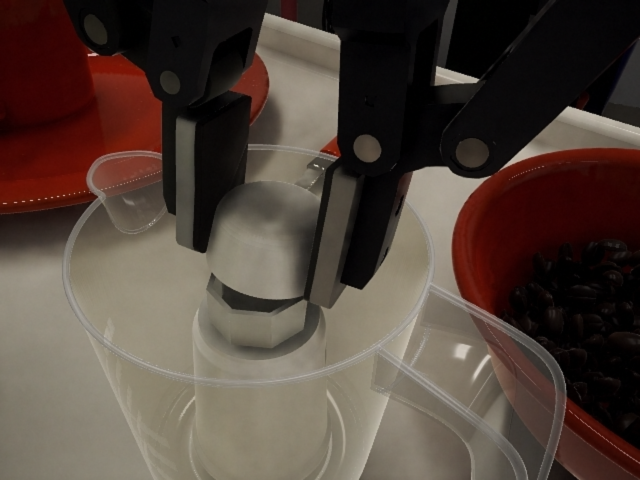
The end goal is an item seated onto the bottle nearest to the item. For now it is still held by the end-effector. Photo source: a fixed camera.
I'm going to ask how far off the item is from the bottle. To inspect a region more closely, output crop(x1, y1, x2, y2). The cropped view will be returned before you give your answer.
crop(150, 110, 390, 350)
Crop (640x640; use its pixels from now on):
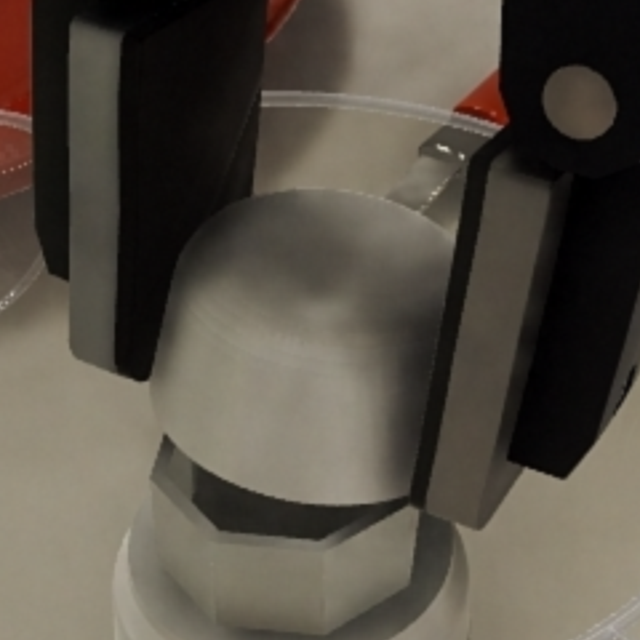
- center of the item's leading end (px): (318, 392)
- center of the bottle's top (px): (289, 452)
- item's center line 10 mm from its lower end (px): (330, 308)
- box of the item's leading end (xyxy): [149, 298, 481, 505]
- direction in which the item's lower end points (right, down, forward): [-0.16, 0.80, 0.57]
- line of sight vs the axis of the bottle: 47 degrees
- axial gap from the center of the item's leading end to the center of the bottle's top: 2.7 mm
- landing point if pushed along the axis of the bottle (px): (318, 413)
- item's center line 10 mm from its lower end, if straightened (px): (317, 311)

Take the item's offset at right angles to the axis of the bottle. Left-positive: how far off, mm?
-2.9 mm

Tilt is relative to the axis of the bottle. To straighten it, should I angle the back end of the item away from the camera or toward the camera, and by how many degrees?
Toward the camera, 3 degrees

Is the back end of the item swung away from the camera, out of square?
Yes

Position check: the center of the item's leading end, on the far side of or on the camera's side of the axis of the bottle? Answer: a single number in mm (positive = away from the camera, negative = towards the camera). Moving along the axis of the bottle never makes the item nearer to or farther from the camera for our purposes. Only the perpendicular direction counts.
5.4

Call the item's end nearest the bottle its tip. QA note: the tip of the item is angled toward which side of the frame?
Left

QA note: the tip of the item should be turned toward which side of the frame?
Right
